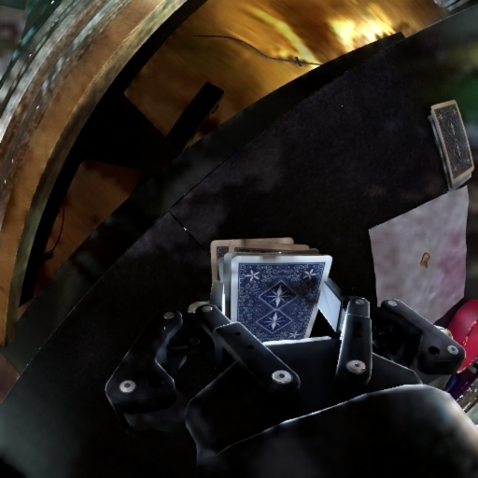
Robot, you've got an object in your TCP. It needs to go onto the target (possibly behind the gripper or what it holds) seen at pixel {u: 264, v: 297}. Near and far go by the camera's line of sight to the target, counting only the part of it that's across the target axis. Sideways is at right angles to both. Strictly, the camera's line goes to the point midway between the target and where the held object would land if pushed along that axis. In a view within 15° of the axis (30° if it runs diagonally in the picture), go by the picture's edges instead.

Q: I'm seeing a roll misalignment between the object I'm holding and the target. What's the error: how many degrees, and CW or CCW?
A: 6.2° CCW

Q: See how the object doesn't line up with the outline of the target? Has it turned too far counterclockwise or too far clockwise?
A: counterclockwise

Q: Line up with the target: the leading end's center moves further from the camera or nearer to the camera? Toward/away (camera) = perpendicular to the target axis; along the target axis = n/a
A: further
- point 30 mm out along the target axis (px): [274, 315]
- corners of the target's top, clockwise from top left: [228, 240], [310, 244], [292, 340], [221, 342]
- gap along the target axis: 21.7 mm
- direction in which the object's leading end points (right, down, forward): [-0.02, -0.48, 0.88]

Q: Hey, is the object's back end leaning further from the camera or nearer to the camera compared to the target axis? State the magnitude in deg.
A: further, 12.8°

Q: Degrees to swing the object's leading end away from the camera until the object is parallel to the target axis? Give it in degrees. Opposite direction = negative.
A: 12.8
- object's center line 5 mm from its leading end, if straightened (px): [271, 308]
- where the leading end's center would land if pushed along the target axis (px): [263, 292]

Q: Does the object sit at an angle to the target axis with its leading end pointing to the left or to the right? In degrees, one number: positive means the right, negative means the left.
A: 11.9
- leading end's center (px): [269, 304]
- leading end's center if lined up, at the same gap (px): [271, 309]
